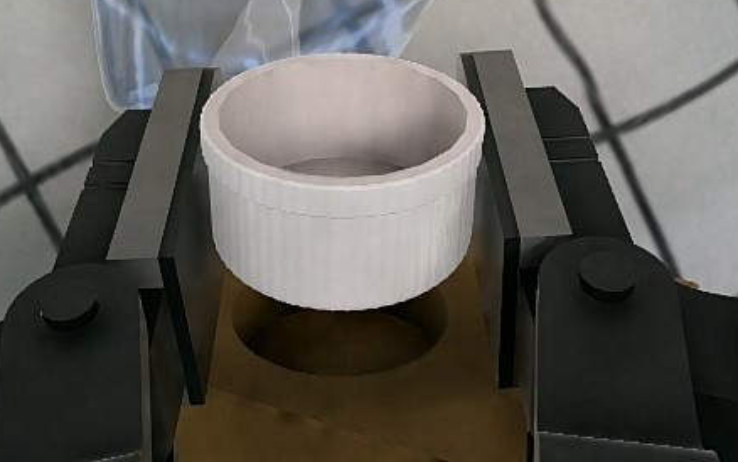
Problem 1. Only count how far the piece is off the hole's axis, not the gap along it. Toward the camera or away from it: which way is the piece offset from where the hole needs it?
Toward
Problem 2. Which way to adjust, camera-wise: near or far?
Far.
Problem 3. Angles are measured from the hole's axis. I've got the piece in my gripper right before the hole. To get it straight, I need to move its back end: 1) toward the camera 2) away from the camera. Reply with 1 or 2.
2
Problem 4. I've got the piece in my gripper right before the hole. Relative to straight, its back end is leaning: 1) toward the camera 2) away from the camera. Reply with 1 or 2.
1
